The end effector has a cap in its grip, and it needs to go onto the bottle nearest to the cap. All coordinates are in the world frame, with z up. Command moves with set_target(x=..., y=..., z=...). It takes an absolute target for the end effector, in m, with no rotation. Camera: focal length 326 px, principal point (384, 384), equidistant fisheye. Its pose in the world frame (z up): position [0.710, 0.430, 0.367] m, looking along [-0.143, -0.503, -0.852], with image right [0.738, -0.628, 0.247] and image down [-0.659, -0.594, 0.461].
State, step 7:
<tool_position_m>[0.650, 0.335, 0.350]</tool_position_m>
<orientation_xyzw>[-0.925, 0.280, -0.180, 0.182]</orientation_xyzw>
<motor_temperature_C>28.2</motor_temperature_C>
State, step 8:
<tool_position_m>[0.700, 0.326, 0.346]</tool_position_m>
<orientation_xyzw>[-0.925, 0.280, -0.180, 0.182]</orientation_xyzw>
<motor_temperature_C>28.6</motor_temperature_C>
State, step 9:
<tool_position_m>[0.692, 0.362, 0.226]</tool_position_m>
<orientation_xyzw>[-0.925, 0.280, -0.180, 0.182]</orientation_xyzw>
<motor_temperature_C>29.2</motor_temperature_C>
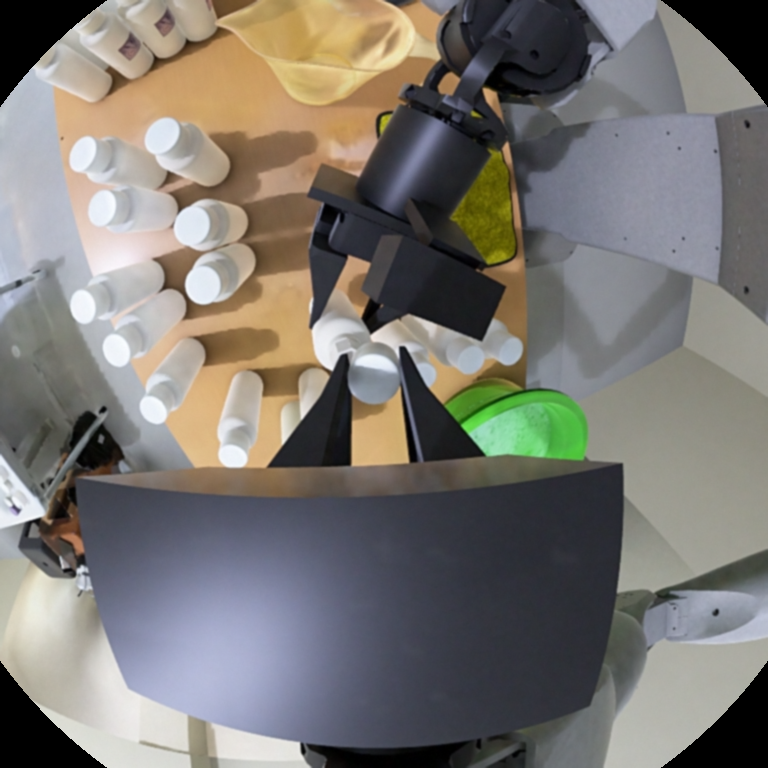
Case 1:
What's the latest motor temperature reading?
29.2 C
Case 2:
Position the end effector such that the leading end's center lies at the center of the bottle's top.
set_target(x=0.681, y=0.367, z=0.217)
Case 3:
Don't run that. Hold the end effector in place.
set_target(x=0.692, y=0.362, z=0.226)
